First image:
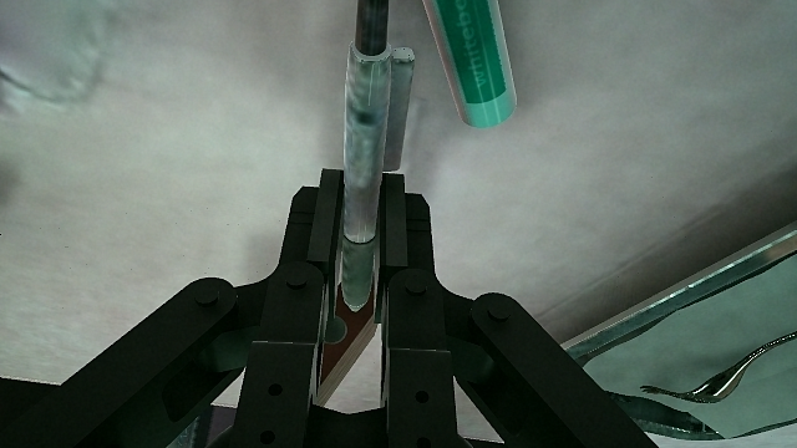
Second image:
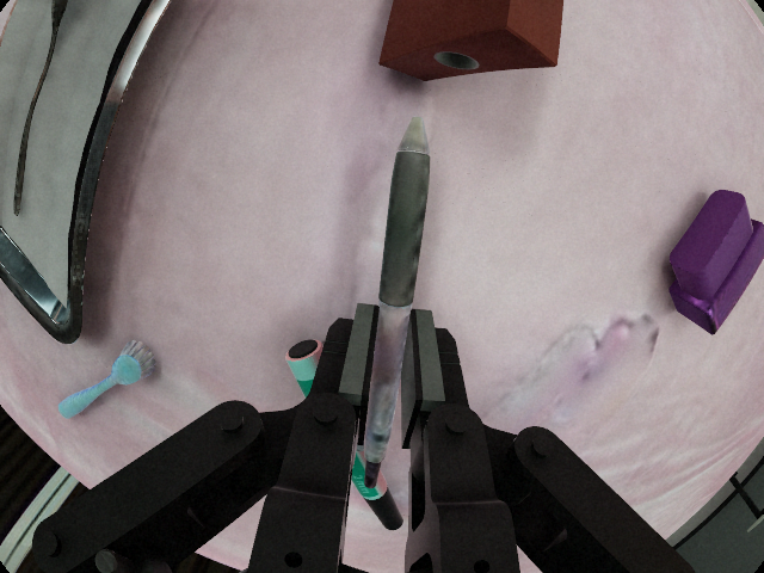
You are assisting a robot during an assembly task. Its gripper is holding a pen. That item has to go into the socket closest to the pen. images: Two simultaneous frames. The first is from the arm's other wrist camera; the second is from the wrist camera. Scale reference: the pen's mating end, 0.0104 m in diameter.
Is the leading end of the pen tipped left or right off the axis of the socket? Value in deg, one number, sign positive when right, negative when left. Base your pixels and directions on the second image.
-5
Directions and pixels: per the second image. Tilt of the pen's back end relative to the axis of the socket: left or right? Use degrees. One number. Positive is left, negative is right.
-5
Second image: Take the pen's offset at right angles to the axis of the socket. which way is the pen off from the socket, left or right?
left
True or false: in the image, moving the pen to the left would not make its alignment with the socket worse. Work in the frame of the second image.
False
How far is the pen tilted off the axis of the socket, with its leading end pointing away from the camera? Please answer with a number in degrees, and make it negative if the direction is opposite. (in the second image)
1
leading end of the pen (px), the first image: [355, 308]
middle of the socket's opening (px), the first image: [331, 329]
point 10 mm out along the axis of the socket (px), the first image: [333, 318]
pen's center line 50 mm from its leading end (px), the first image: [359, 235]
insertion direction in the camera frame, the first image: [-0.17, 0.57, 0.81]
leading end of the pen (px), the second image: [417, 117]
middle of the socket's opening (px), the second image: [456, 61]
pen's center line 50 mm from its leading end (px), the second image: [397, 291]
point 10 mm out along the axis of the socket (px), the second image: [450, 92]
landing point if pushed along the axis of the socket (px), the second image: [430, 55]
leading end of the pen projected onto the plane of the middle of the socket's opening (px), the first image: [349, 330]
